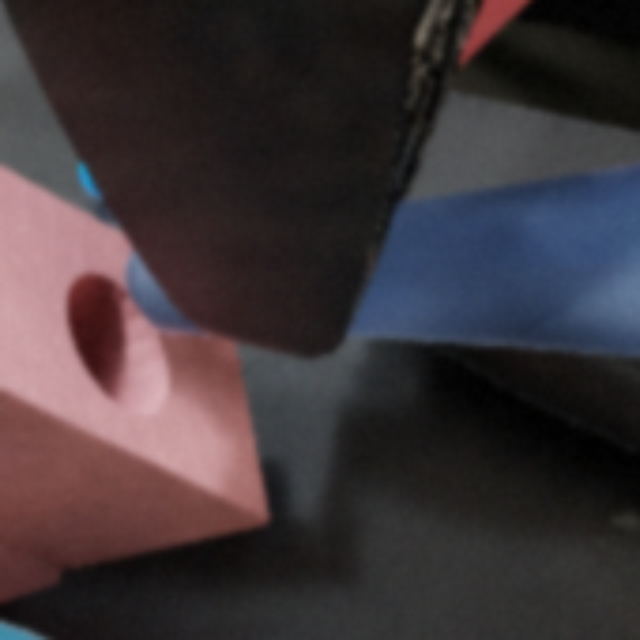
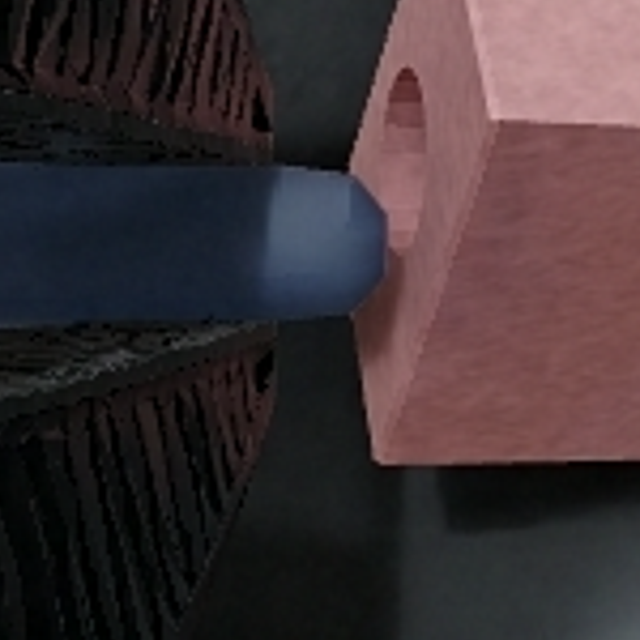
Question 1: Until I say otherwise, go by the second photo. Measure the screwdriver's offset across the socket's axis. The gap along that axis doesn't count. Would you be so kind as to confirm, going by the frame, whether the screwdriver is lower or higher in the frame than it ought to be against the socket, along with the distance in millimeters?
Lower, 6 mm
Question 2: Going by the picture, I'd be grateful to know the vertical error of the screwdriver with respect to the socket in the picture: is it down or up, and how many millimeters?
Down, 6 mm
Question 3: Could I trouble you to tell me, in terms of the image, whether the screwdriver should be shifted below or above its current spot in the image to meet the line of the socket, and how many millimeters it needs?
Above, 6 mm
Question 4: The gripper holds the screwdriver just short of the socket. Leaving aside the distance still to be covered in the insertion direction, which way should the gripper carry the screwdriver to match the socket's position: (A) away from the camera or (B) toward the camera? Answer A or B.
A
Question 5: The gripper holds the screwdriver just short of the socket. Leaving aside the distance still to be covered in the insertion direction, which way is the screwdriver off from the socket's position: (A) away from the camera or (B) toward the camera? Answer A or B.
B
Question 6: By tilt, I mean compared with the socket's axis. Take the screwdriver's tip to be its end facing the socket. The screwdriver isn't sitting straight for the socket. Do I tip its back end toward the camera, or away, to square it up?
Toward
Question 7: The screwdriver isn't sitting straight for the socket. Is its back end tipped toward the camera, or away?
Away
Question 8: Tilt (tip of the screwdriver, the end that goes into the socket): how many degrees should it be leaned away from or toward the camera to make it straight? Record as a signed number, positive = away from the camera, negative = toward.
19°
